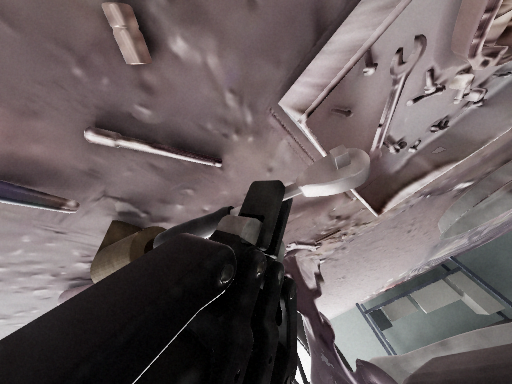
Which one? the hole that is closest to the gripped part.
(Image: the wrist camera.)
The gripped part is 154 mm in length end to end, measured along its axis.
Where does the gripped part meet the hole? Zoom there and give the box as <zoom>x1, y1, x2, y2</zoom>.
<zoom>100, 180, 250, 330</zoom>
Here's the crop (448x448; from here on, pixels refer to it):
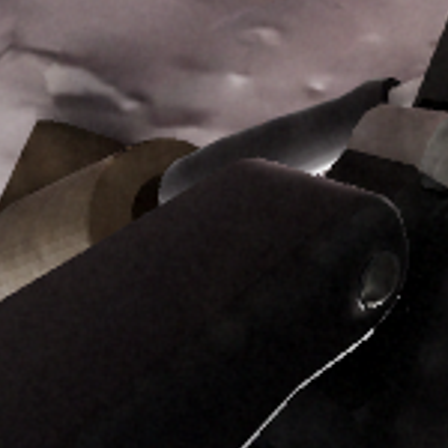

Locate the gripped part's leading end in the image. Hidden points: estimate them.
(175,195)

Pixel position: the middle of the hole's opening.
(170,209)

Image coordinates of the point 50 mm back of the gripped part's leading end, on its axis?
(312,138)

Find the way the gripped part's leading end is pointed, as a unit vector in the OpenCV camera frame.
[-0.86, 0.38, 0.34]

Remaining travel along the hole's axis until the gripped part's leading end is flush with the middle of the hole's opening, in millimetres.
15.4 mm

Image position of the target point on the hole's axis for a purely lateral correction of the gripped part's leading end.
(205,195)

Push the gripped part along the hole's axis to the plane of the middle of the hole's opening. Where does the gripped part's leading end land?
(140,209)

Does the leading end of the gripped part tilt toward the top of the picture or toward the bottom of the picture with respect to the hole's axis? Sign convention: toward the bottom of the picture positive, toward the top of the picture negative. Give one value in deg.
0

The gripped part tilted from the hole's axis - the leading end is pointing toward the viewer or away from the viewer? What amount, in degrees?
0°

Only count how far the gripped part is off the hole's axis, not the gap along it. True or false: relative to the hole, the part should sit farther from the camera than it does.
True

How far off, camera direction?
8.2 mm too close to the camera.

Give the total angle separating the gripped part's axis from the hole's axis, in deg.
1°
